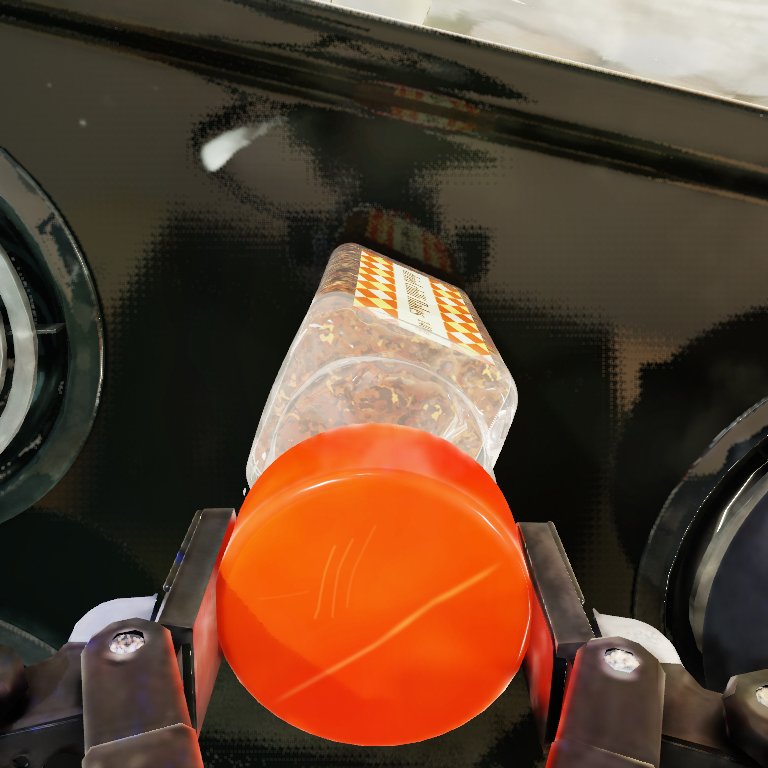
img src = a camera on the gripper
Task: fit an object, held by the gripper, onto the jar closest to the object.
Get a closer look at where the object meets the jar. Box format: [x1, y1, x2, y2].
[170, 270, 620, 720]
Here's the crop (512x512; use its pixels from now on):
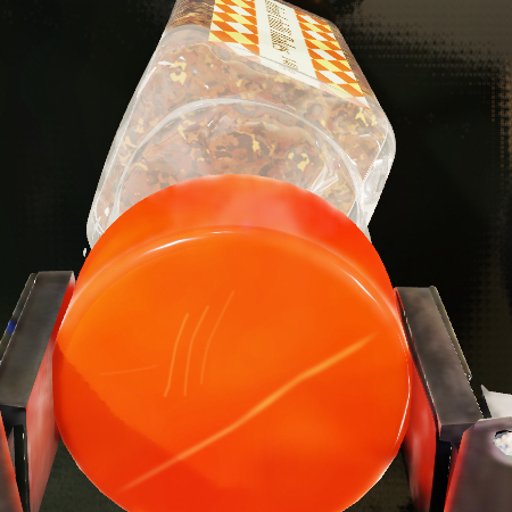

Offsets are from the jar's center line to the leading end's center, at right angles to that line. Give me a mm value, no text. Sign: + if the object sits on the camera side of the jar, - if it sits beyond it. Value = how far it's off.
-5

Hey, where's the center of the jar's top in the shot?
[236, 267]

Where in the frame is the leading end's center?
[233, 323]

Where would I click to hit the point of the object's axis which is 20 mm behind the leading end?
[230, 392]

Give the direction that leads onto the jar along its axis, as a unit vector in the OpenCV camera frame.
[0.01, -0.32, 0.95]

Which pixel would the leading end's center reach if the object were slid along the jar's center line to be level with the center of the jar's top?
[234, 292]
